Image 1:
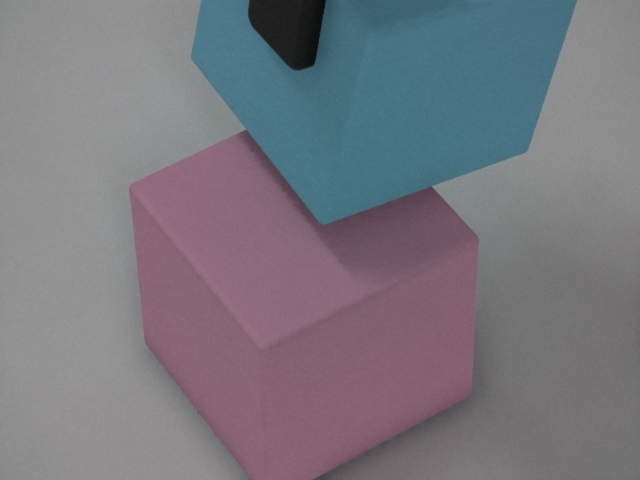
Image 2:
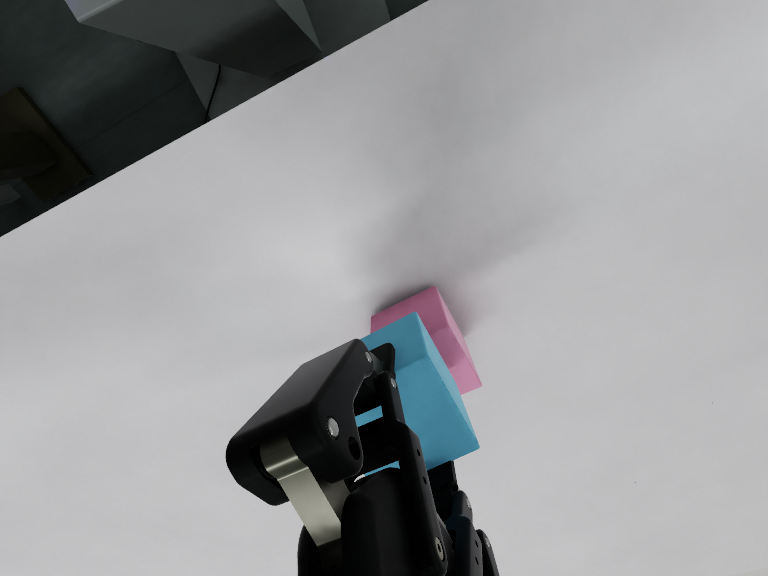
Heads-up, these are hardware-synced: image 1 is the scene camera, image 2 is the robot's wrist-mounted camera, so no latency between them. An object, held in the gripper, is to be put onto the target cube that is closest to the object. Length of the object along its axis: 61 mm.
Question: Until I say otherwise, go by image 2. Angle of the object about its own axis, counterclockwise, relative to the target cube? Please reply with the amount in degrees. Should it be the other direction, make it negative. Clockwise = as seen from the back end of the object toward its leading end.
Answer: -0.4
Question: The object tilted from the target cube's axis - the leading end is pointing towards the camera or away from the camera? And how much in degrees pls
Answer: Away, 10.7 deg
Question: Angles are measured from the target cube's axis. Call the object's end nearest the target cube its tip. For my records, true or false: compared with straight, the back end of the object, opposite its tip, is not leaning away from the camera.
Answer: True
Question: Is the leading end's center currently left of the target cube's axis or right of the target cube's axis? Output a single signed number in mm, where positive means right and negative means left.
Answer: -20.5
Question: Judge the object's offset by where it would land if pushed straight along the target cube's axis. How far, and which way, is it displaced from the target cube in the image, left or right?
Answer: 20.5 mm left
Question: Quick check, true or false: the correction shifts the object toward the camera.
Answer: False
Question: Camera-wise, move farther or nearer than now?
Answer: Farther
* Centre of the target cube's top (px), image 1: [302, 209]
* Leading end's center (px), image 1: [358, 106]
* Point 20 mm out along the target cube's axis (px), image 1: [300, 151]
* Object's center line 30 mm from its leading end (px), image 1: [381, 14]
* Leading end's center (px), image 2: [396, 368]
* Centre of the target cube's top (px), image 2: [427, 375]
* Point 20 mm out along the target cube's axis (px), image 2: [431, 395]
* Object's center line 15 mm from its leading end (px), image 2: [397, 380]
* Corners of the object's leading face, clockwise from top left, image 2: [333, 351], [415, 309], [456, 383], [378, 420]
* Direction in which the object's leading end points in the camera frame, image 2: [-0.01, -0.28, 0.96]
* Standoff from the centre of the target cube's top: 10.3 mm
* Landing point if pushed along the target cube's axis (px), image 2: [395, 358]
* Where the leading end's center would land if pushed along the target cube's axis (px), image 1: [358, 135]
